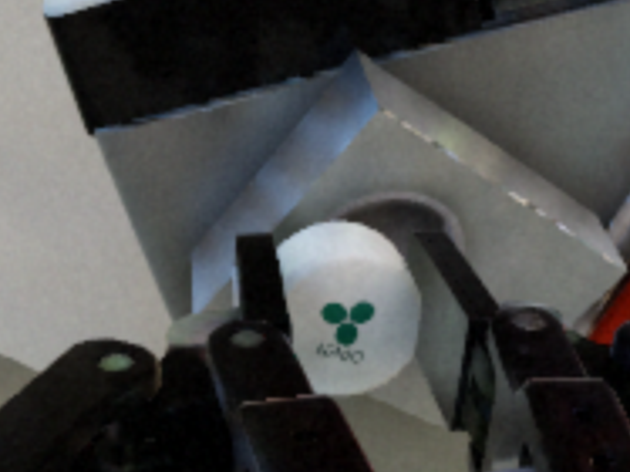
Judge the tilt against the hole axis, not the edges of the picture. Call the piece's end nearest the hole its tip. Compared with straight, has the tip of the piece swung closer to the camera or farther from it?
farther

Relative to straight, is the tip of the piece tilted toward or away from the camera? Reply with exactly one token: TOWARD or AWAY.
AWAY

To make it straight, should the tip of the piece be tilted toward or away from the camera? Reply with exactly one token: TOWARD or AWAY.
TOWARD

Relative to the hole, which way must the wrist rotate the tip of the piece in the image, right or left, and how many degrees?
Right, 4 degrees

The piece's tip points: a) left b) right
a

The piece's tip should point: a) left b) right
b

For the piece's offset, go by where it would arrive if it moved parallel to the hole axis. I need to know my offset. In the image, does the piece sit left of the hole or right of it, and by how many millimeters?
Left of it, 12 mm

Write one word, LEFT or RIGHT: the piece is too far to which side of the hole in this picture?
LEFT
